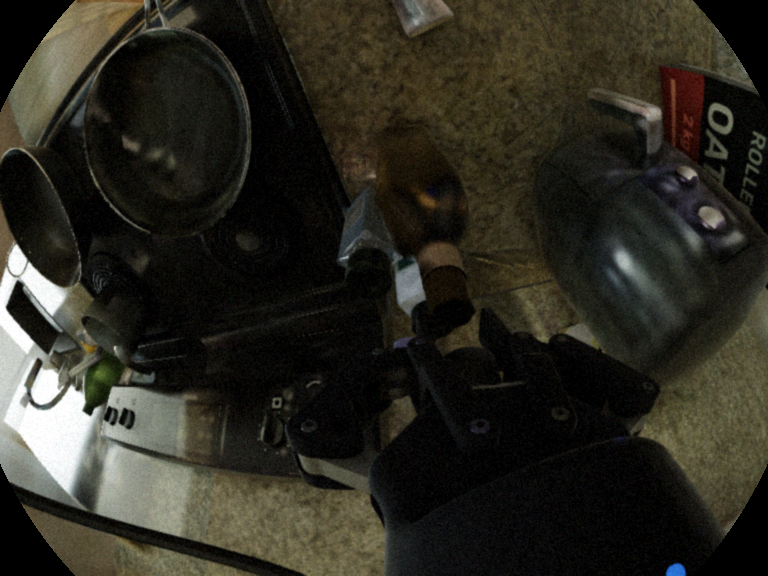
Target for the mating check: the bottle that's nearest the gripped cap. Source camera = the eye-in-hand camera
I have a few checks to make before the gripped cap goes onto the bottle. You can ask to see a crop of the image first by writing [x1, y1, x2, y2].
[400, 260, 550, 410]
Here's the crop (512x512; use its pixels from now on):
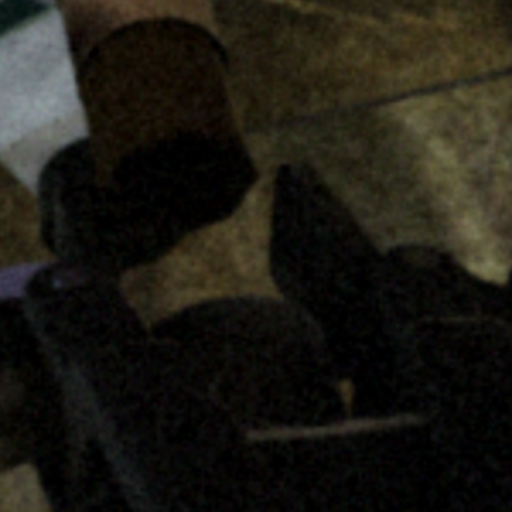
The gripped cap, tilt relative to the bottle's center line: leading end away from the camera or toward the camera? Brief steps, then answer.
If it were straight, the gripped cap would be seen about 60° from end-on
It's seen about 54° from end-on
Its tail end leans 60 - 54 = 6° toward the camera, so its leading end points away from the camera
So: away
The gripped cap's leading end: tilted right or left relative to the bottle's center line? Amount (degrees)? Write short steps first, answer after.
Leading end at [222, 358]
10 mm back along its center line: [233, 413]
If it were straight, that would be at [234, 417]
The difference has a component of 0.0 px left
At about 7.04 px/mm, that's 0.0 / 7.04 = 0.0 mm
Its tail end leans asin(0.0 / 10) = 0° that way
So: 0°
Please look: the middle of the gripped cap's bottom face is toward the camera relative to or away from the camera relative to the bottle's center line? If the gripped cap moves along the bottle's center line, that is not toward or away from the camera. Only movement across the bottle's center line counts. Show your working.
Leading end at [222, 358], bottle at [180, 186]
Gap along the axis ≈ 25.7 mm
Pushed straight on, it lands at [192, 225]
Its miss has a component of 40.7 px away from the camera
Scale that way ≈ 3.93 px/mm
Offset = 40.7 / 3.93 = 10.4 mm
So: away
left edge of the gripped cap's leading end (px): [121, 381]
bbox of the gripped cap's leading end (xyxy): [119, 289, 322, 417]
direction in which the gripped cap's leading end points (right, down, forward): [0.02, -0.60, 0.80]
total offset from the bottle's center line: 10.4 mm
